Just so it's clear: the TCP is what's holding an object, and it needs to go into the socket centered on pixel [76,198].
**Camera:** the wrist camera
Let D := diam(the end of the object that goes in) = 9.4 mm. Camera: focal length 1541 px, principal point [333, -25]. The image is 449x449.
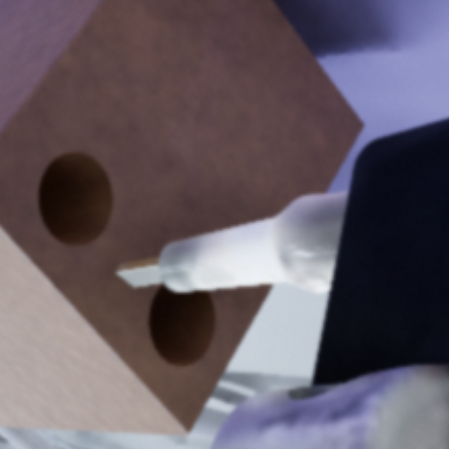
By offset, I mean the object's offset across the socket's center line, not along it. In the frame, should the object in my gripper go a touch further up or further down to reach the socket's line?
up
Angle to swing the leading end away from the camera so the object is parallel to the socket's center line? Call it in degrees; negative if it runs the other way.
-1
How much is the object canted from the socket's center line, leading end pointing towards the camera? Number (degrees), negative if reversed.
-1
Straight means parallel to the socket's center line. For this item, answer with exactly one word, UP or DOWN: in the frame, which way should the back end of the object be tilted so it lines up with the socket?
DOWN
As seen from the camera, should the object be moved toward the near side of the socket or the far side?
near
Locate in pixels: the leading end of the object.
[126, 275]
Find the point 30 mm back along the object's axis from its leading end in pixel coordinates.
[325, 241]
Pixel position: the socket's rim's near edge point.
[38, 200]
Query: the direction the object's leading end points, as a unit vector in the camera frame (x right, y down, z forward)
[-0.72, 0.23, 0.65]
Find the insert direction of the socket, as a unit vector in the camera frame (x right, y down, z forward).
[-0.74, 0.16, 0.65]
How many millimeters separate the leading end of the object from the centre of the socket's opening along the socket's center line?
5 mm
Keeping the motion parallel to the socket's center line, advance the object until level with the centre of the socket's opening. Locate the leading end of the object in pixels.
[98, 277]
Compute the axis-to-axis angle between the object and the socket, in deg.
4°
